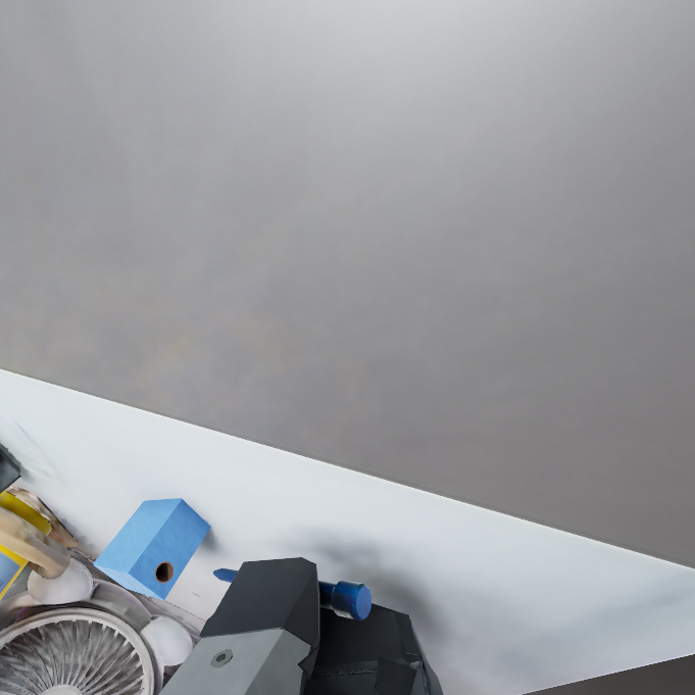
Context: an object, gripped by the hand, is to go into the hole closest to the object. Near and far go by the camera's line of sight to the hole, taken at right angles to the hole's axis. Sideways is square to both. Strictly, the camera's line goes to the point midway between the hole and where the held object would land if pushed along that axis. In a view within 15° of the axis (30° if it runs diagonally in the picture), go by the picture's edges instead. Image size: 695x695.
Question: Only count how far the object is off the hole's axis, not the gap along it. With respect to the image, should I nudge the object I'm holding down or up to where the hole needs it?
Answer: down
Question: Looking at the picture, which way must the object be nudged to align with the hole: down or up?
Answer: Down
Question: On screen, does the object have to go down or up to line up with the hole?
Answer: Down
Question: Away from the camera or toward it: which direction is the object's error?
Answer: Away from the camera.
